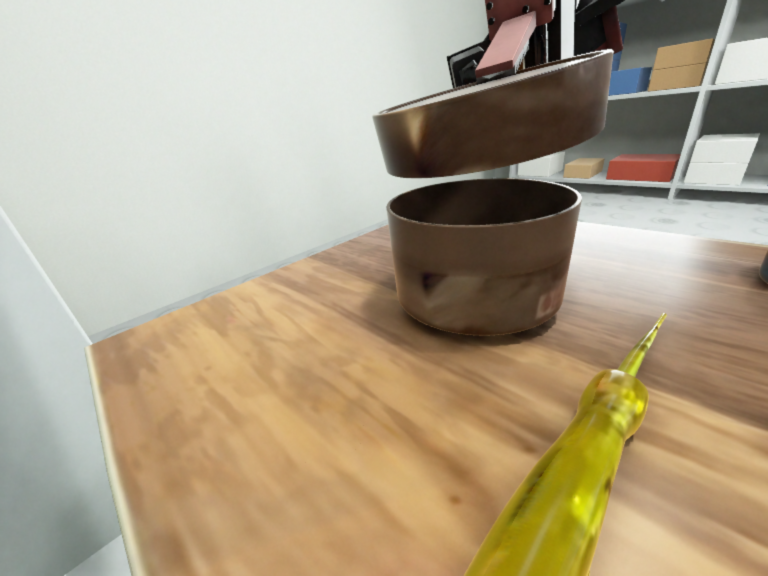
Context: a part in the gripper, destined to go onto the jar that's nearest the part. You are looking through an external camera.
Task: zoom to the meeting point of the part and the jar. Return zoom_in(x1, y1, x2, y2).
zoom_in(350, 0, 740, 390)
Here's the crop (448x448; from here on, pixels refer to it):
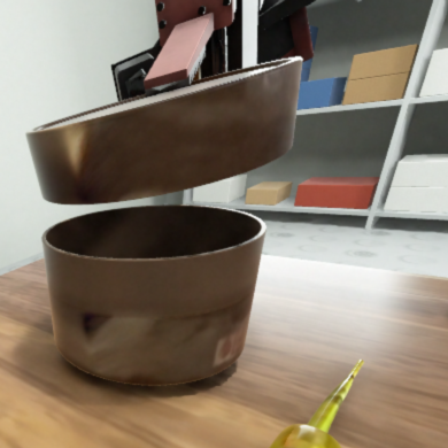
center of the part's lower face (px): (154, 166)
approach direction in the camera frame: [0.11, 0.88, 0.47]
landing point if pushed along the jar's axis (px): (152, 227)

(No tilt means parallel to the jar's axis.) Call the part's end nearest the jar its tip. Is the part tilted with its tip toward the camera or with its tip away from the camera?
It's tilted 4° with its tip away from the camera.

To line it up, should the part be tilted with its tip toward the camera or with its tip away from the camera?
Tilt it 4° with its tip toward the camera.

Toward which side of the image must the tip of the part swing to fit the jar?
Left
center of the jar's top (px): (145, 226)
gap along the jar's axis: 0.0254 m
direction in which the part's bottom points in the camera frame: [0.24, 0.83, 0.49]
